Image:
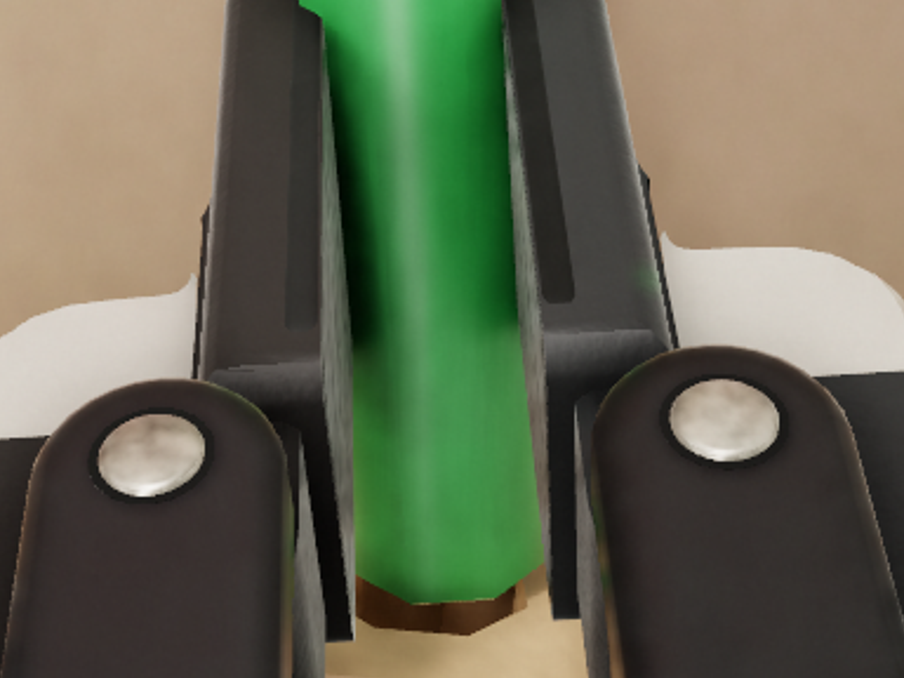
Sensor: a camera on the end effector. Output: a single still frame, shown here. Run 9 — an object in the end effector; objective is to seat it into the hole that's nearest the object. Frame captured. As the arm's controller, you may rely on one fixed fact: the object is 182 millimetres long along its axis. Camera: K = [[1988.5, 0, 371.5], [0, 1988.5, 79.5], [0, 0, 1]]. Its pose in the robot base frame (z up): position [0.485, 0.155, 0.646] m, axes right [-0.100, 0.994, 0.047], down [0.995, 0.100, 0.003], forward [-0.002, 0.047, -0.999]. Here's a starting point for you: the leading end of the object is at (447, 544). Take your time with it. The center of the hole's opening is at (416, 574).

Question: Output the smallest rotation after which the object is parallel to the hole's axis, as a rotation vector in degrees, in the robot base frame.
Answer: [-3, -7, -10]
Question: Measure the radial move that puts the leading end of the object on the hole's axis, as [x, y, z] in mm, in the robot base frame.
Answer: [0.2, -2.0, 0.7]
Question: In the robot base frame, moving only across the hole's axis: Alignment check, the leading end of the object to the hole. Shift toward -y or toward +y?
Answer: -y
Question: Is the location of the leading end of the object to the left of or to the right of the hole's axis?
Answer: Right
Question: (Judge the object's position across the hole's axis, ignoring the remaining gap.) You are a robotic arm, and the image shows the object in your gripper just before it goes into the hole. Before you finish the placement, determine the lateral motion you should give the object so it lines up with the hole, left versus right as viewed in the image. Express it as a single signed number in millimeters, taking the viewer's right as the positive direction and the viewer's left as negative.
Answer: -2 mm
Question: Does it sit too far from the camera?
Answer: Yes.
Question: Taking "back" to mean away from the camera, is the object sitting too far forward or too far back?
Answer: too far back
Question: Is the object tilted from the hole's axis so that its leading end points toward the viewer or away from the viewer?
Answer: Away
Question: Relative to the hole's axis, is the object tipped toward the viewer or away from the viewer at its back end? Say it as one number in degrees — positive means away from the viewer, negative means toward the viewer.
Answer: -8
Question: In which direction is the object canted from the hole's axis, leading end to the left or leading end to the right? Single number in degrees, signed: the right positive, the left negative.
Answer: 9
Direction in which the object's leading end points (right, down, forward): [0.07, 0.92, 0.38]
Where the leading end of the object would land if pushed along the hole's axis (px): (444, 572)
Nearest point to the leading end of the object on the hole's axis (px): (420, 546)
